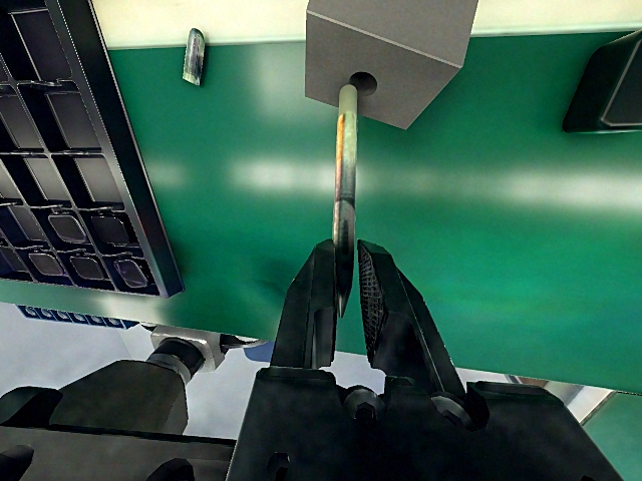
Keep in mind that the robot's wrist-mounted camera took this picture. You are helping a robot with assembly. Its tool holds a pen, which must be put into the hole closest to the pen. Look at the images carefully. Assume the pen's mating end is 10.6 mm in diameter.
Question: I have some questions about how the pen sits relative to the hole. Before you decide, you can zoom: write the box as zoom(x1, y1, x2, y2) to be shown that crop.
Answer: zoom(290, 40, 410, 160)
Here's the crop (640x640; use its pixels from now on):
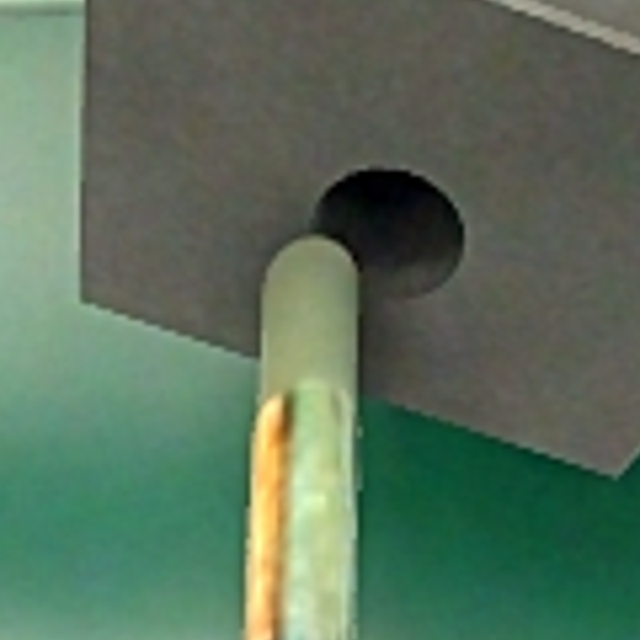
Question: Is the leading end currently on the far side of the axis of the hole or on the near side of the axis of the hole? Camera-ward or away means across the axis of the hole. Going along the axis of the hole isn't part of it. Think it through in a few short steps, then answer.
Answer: Leading end at (311, 272), hole at (386, 239)
Gap along the axis ≈ 2.4 mm
Pushed straight in, it lands at (317, 251)
Its miss has a component of 31.3 px to the far side
Scale that way ≈ 8.09 px/mm
Offset = 31.3 / 8.09 = 3.9 mm
So: far side
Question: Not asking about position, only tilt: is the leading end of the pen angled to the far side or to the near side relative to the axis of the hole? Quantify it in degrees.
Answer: far side, 6°
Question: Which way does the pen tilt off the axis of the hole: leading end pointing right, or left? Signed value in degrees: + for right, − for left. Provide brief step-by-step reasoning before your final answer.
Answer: Leading end at (311, 272)
30 mm back along its center line: (302, 537)
If it were straight, that would be at (238, 545)
The difference has a component of 59.4 px right
At about 9.91 px/mm, that's 59.4 / 9.91 = 6.0 mm
Its tail end leans asin(6.0 / 30) = 12° that way, so its leading end points left
So: -12
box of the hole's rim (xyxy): [311, 168, 464, 300]
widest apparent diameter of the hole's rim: 156 px
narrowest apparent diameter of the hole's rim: 130 px
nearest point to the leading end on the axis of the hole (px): (381, 260)
